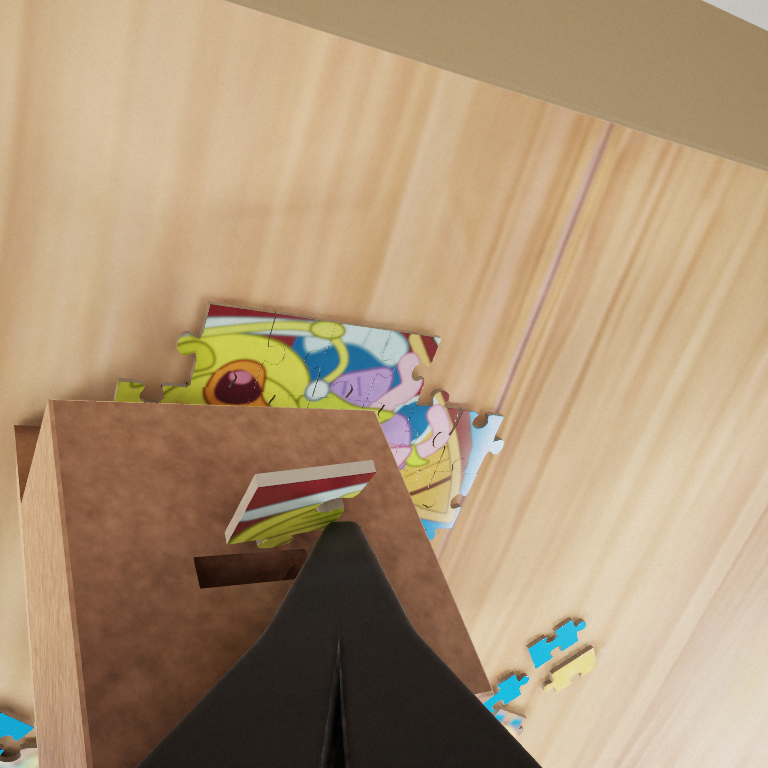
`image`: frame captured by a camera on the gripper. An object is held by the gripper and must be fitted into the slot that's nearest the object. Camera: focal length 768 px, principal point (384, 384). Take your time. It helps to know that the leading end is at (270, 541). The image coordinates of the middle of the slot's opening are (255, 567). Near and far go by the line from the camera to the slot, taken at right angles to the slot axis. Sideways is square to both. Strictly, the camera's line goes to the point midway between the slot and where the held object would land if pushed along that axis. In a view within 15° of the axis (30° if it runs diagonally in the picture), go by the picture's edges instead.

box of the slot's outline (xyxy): [193, 548, 314, 588]
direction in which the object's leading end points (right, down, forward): [-0.34, 0.49, 0.80]
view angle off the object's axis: 23 deg
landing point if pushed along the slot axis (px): (254, 568)
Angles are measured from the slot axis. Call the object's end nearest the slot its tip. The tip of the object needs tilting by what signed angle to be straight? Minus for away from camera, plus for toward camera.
+16°
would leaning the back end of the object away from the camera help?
yes
